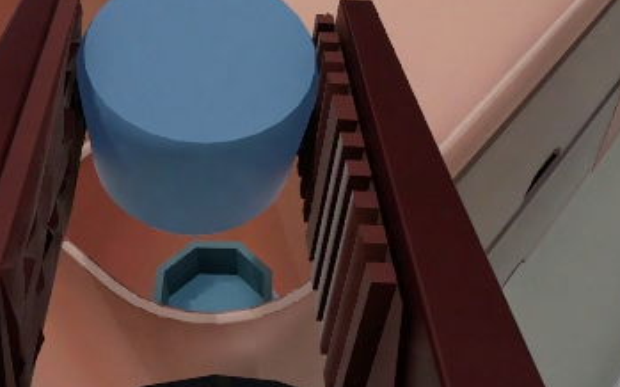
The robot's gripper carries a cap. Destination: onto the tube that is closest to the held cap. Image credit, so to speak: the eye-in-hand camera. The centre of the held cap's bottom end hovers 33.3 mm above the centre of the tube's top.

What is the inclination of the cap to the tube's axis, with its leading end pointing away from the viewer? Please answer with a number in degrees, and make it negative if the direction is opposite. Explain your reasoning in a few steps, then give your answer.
Leading end at (192, 155)
20 mm back along its center line: (200, 55)
If it were straight, that would be at (178, 40)
The difference has a component of 15.2 px toward the viewer
At about 5.61 px/mm, that's 15.2 / 5.61 = 2.7 mm
Its top leans asin(2.7 / 20) = 8° that way, so its leading end points away from the viewer
=> 8
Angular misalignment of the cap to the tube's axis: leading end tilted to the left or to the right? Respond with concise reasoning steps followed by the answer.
Leading end at (192, 155)
20 mm back along its center line: (200, 55)
If it were straight, that would be at (178, 40)
The difference has a component of 19.7 px to the right
At about 8.74 px/mm, that's 19.7 / 8.74 = 2.3 mm
Its top leans asin(2.3 / 20) = 7° that way, so its leading end points to the left
=> left
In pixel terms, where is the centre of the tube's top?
(212, 290)
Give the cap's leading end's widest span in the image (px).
191 px
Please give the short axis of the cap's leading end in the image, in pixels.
157 px
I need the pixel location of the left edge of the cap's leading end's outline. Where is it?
(95, 161)
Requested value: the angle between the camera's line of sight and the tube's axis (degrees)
33°
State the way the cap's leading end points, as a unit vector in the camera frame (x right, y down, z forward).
[-0.06, 0.64, 0.77]
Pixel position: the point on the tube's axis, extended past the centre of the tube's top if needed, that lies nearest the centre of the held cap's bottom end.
(196, 152)
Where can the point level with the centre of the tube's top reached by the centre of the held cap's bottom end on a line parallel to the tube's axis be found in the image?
(209, 293)
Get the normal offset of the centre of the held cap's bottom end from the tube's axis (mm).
0.8 mm
